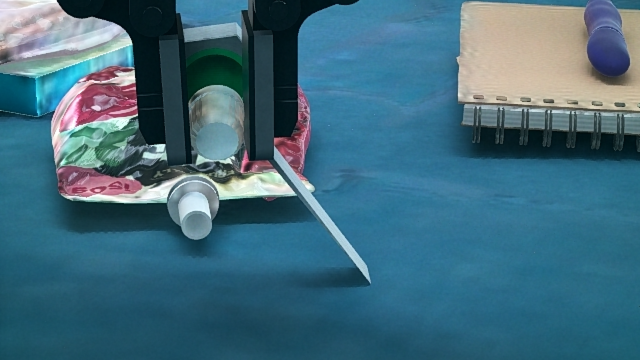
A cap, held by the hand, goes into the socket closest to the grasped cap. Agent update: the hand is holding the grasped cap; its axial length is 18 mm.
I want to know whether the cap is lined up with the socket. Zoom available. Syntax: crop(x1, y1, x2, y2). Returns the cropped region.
crop(110, 30, 270, 190)
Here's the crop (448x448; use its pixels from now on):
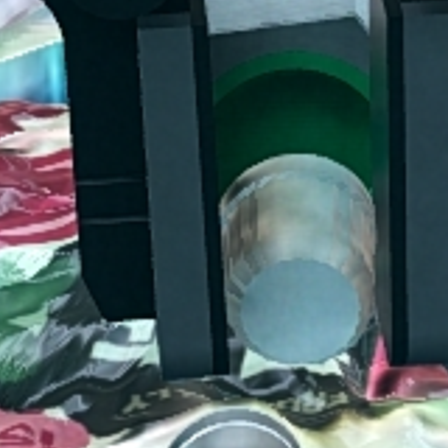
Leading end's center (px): (295, 222)
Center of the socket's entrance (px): (291, 163)
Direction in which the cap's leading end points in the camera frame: [-0.07, -0.52, 0.85]
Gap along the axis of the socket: 7.1 mm
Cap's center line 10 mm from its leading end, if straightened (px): (295, 250)
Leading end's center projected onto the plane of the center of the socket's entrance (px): (295, 203)
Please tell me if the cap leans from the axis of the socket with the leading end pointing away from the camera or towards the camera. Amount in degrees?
Towards, 13°
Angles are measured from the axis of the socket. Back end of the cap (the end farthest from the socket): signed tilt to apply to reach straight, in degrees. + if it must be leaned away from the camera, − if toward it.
-13°
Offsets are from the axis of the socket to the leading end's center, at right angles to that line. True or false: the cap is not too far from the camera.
False
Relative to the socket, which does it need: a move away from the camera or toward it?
toward
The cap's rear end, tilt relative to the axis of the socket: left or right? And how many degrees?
Right, 1°
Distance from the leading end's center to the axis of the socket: 4.2 mm
